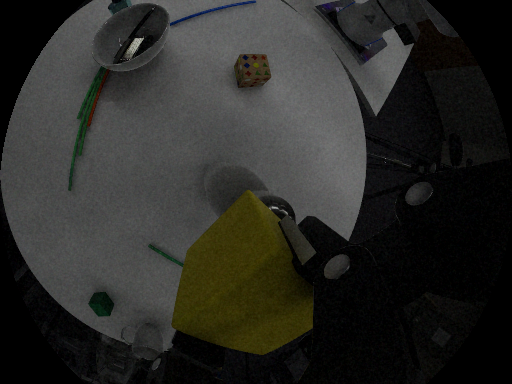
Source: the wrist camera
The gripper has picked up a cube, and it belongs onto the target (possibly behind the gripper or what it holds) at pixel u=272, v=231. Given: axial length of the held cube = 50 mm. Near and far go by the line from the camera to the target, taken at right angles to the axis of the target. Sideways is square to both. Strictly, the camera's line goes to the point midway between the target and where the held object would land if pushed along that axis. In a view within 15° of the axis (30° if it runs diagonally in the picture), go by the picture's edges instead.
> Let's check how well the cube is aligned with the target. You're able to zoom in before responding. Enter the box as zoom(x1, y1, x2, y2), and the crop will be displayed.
zoom(140, 154, 370, 384)
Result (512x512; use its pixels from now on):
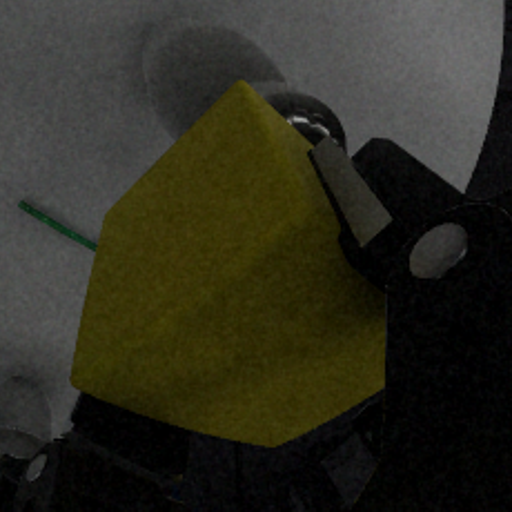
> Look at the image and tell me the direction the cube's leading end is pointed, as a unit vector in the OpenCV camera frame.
[-0.18, -0.29, 0.94]
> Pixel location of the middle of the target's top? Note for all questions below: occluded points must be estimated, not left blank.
(295, 171)
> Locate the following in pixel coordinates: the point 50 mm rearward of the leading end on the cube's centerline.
(285, 377)
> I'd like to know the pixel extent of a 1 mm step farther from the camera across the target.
2.9
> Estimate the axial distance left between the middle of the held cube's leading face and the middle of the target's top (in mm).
10 mm
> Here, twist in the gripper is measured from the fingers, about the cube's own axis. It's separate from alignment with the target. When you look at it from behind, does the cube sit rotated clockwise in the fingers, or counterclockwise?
counterclockwise
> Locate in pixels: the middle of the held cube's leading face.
(239, 207)
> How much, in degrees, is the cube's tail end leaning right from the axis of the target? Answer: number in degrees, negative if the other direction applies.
-9
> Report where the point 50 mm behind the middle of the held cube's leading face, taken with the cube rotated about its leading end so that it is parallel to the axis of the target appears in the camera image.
(330, 352)
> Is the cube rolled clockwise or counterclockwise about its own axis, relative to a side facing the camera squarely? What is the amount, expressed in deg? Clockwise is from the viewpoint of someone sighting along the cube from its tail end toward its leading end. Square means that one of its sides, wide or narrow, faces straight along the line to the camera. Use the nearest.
Counterclockwise, 34°
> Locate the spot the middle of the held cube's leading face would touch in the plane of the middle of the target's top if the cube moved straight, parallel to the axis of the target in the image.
(228, 190)
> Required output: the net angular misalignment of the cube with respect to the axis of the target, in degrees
9°
